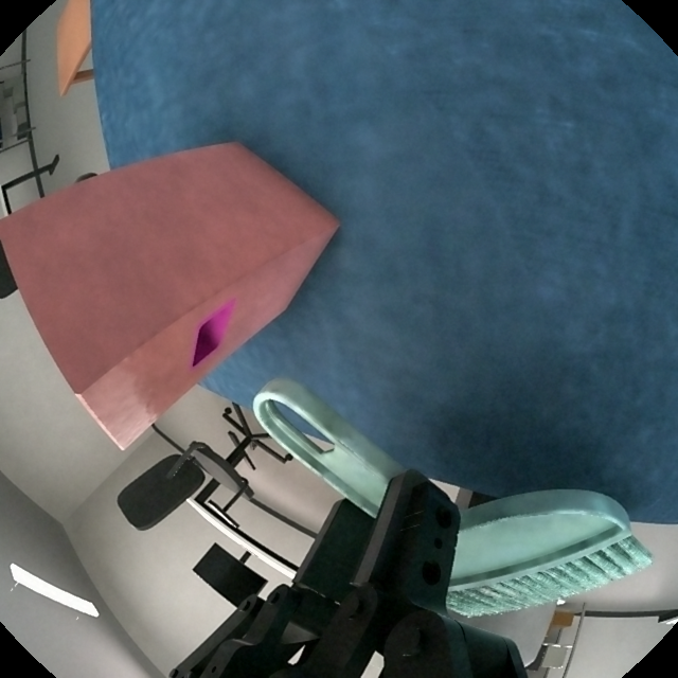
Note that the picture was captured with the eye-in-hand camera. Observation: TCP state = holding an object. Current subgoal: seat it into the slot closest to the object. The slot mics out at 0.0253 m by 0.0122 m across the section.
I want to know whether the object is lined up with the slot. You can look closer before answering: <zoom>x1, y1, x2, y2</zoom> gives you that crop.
<zoom>130, 260, 440, 570</zoom>
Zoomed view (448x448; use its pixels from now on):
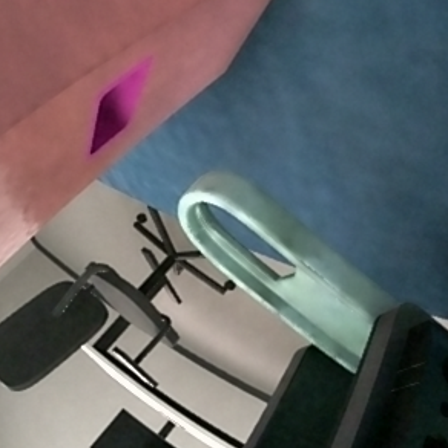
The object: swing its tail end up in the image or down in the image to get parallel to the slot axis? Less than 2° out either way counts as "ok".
ok
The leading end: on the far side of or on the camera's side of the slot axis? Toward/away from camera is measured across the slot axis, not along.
far side
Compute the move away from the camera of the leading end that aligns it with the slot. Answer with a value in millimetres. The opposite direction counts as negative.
-6
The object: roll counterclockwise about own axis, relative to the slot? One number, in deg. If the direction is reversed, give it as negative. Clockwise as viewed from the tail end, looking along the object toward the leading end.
-12
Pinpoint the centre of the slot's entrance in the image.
[115, 113]
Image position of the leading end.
[190, 187]
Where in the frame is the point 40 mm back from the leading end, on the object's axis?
[331, 304]
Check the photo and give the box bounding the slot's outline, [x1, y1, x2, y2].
[89, 62, 148, 156]
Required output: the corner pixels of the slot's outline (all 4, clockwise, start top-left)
[100, 96], [148, 62], [127, 126], [89, 156]
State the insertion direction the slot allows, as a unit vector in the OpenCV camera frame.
[-0.73, -0.68, -0.02]
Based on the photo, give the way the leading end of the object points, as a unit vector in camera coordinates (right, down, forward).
[-0.75, -0.66, -0.02]
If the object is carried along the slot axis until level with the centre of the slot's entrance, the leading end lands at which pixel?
[121, 119]
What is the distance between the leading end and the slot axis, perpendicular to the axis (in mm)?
6 mm
